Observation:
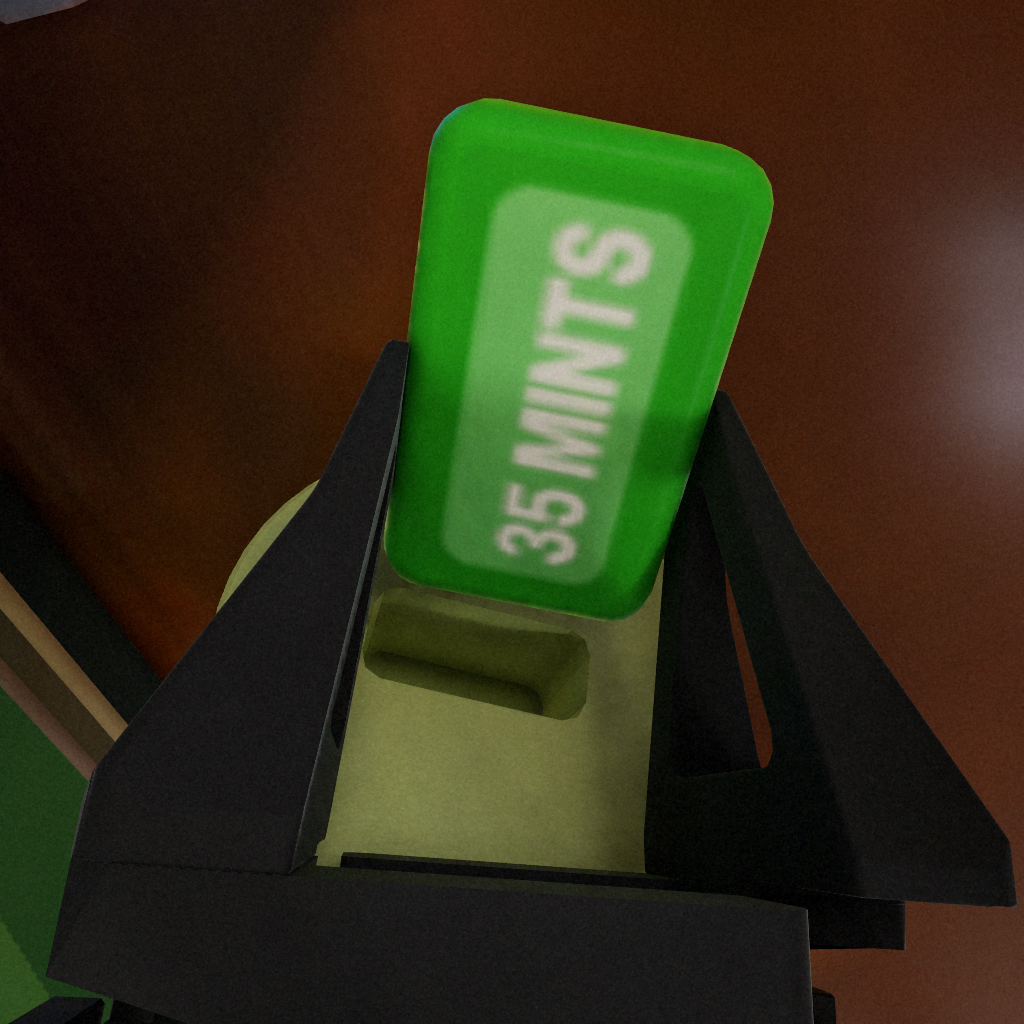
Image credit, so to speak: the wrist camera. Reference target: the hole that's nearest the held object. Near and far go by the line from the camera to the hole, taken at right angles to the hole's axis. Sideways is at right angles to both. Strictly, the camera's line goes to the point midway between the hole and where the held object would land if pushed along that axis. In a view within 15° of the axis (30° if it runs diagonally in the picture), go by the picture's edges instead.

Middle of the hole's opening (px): (480, 652)
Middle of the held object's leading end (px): (513, 583)
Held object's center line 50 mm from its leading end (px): (568, 328)
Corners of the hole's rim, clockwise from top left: (379, 582), (592, 635), (584, 725), (356, 672)
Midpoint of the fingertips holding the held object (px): (554, 381)
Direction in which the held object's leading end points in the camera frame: [-0.18, 0.86, 0.49]
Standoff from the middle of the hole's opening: 33 mm
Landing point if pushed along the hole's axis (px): (473, 651)
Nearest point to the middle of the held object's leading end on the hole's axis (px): (520, 585)
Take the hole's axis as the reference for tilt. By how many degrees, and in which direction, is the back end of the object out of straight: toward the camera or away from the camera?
23.0°, away from the camera
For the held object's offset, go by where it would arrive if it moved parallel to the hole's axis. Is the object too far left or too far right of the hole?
left
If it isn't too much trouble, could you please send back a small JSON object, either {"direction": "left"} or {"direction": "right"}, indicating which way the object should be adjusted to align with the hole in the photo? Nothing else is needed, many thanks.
{"direction": "right"}
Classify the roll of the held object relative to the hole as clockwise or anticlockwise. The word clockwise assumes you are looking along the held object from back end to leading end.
Clockwise
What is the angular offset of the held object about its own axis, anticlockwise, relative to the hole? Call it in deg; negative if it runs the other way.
-2.9
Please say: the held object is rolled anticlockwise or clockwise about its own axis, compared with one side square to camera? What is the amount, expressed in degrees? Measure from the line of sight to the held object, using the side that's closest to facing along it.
Anticlockwise, 2.3°
